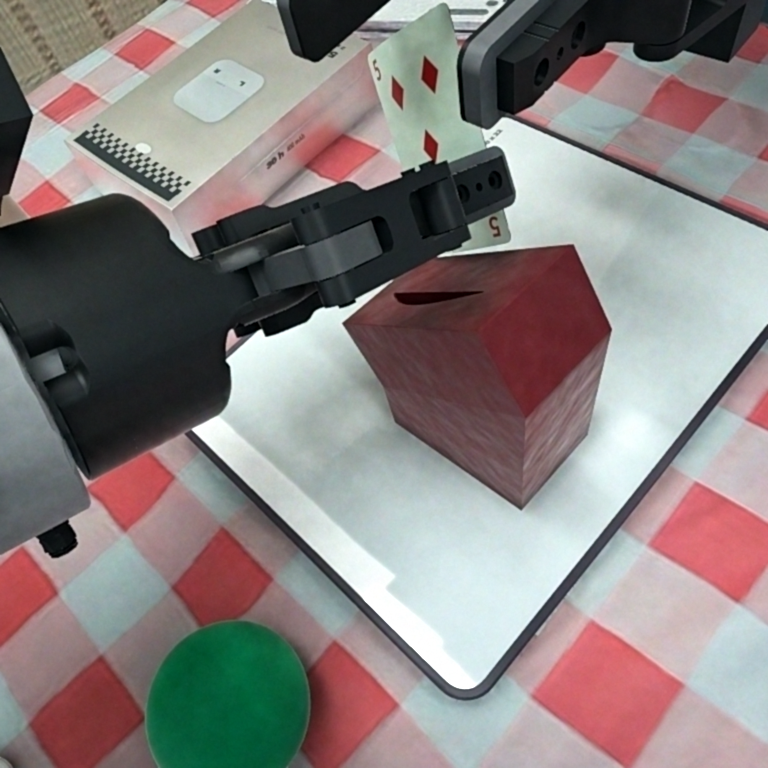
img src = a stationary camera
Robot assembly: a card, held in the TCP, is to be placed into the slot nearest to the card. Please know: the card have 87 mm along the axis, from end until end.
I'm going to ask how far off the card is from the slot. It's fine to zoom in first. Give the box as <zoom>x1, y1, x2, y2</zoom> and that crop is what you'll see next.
<zoom>220, 10, 590, 380</zoom>
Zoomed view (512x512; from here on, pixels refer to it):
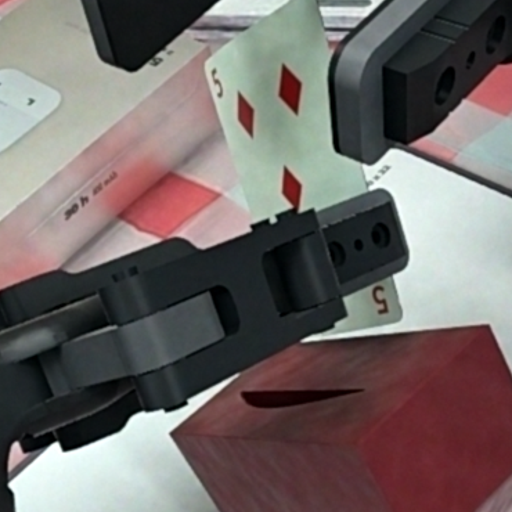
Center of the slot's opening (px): [286, 399]
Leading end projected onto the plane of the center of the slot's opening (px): [344, 344]
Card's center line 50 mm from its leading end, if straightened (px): [257, 180]
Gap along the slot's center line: 3.9 mm
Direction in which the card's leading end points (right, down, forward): [0.32, 0.91, 0.27]
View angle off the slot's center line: 71°
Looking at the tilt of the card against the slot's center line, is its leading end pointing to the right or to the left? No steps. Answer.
Left
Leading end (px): [338, 333]
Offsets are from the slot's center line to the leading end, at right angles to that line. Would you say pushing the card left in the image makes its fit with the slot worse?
No
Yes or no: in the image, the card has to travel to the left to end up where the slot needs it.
Yes
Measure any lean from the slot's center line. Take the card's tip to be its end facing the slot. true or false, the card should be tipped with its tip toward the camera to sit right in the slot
false
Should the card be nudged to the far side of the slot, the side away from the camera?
No
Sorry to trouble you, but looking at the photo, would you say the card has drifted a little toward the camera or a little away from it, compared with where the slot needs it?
away
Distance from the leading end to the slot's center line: 28.7 mm
